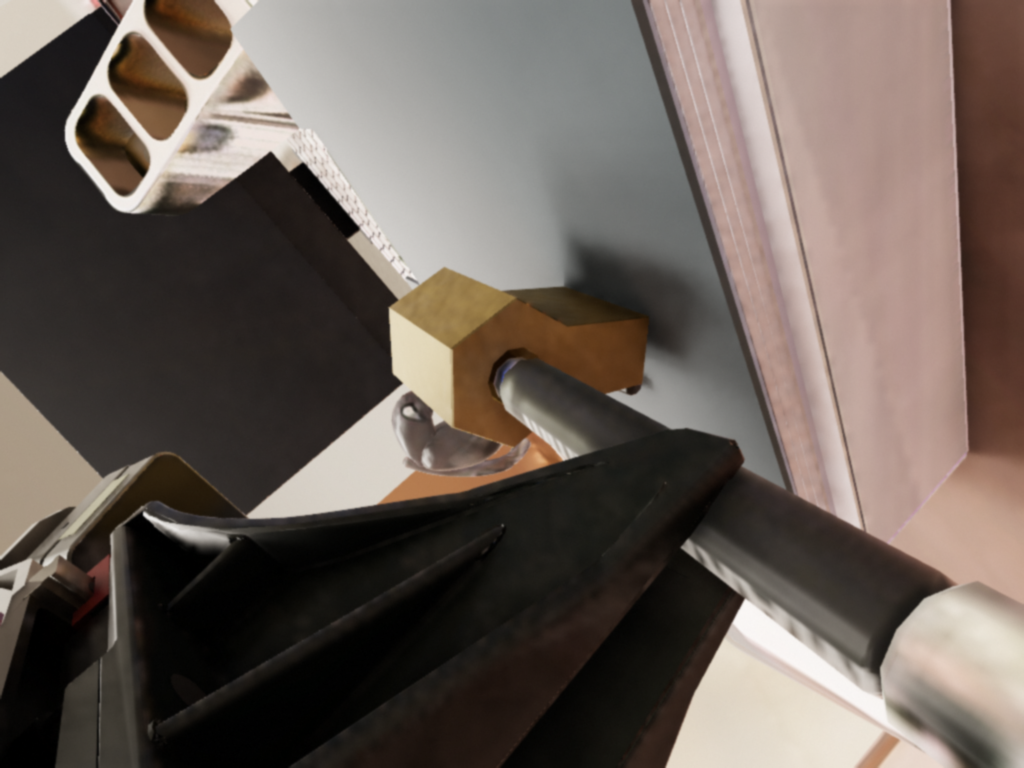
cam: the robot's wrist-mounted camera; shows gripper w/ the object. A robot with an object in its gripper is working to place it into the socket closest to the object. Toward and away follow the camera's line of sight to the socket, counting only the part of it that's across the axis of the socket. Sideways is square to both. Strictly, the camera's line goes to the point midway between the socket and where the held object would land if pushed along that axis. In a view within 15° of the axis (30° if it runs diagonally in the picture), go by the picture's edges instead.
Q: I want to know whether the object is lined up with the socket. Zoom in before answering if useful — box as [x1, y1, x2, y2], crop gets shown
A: [420, 280, 660, 520]
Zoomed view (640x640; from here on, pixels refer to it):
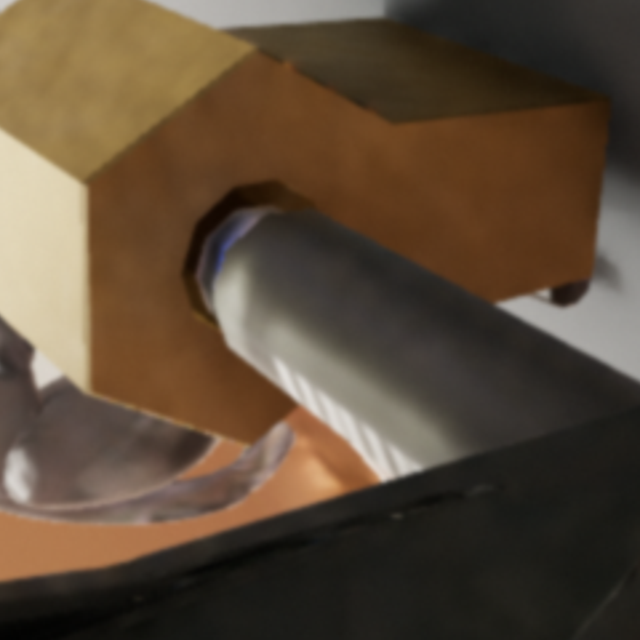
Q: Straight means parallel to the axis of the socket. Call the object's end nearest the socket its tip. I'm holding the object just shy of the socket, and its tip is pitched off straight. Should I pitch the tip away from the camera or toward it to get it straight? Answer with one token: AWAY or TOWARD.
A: TOWARD
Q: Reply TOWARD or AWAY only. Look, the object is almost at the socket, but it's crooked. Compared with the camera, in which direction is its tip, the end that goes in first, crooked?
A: AWAY
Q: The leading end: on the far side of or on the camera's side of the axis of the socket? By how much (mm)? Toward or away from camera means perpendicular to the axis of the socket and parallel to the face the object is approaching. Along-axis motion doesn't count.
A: Camera's side, 2.9 mm
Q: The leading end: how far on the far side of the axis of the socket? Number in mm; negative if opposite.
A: -2.9
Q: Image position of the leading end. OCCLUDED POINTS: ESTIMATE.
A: (250, 263)
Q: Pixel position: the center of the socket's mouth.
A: (255, 259)
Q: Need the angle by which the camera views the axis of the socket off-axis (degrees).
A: 37°
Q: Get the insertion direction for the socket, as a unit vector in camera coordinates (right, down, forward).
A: [-0.51, -0.33, 0.80]
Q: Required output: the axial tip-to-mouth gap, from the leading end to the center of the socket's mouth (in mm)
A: 3.6 mm
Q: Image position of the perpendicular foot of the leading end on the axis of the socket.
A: (274, 271)
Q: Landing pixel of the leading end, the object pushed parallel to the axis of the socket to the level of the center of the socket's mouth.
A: (232, 251)
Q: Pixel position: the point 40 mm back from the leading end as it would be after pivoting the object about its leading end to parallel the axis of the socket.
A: (514, 432)
